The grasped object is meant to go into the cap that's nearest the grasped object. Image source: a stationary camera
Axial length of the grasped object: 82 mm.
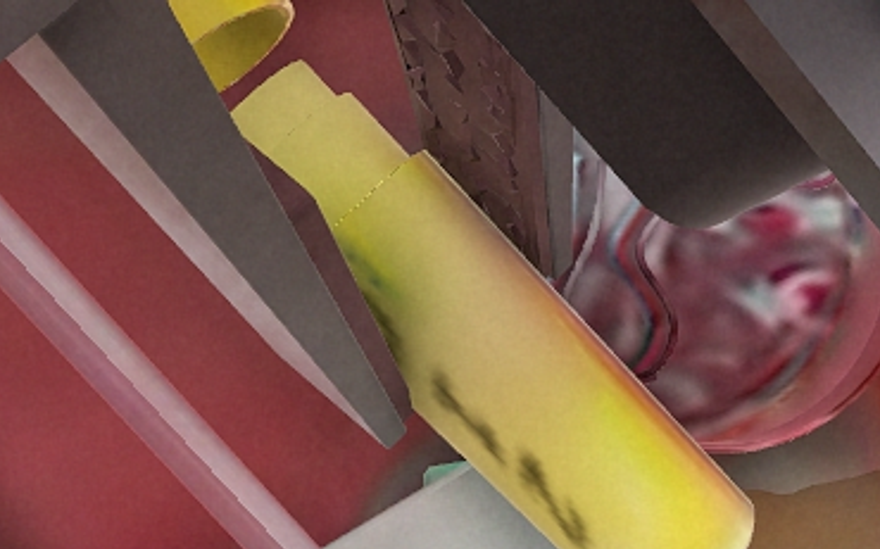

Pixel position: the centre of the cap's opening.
[209, 66]
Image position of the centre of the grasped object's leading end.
[251, 110]
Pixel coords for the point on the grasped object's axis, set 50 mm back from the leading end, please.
[540, 406]
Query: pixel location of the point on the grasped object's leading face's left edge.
[198, 159]
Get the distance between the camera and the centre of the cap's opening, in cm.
14.5 cm
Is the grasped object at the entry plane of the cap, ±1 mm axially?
No
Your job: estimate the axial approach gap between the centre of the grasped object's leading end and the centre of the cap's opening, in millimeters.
6.5 mm
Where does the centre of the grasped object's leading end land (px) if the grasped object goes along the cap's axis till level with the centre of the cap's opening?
[213, 63]
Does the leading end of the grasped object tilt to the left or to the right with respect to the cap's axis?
Left
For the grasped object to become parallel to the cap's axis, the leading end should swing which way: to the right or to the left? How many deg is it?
Right, 6.5°
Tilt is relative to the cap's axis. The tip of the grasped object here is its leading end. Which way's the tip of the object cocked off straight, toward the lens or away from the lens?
Toward
